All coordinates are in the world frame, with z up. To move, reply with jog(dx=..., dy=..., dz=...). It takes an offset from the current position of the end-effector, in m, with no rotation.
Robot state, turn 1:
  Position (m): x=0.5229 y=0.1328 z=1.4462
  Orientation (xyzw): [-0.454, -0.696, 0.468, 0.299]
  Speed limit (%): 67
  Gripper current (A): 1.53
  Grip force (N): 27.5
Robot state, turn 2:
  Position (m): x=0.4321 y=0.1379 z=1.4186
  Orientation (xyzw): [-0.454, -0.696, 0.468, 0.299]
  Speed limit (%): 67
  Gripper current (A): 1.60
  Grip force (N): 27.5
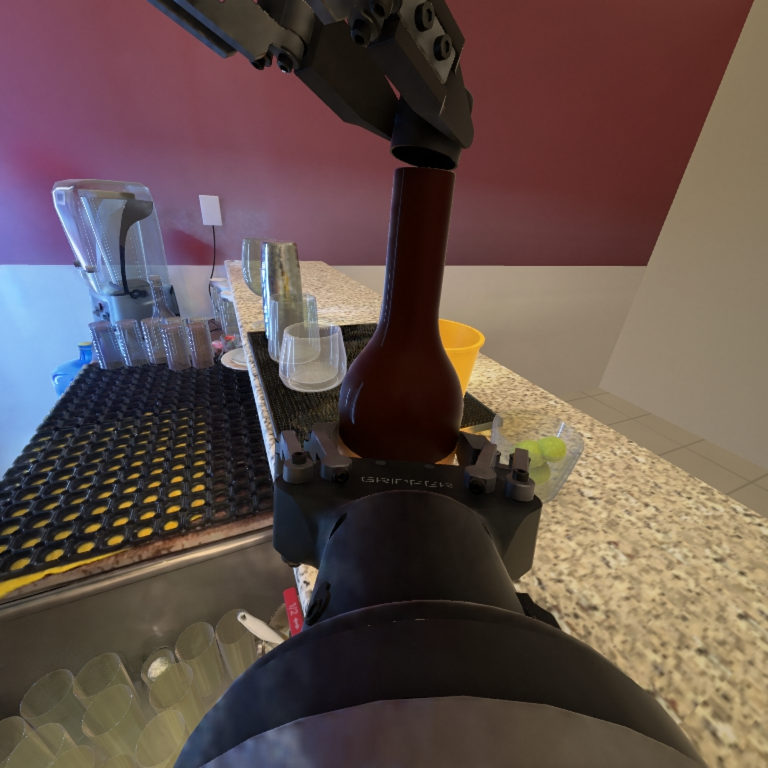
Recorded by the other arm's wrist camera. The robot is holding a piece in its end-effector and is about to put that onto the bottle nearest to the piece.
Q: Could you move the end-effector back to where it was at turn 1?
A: jog(dx=0.0908, dy=-0.0051, dz=0.0276)
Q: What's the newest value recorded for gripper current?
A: 1.60 A
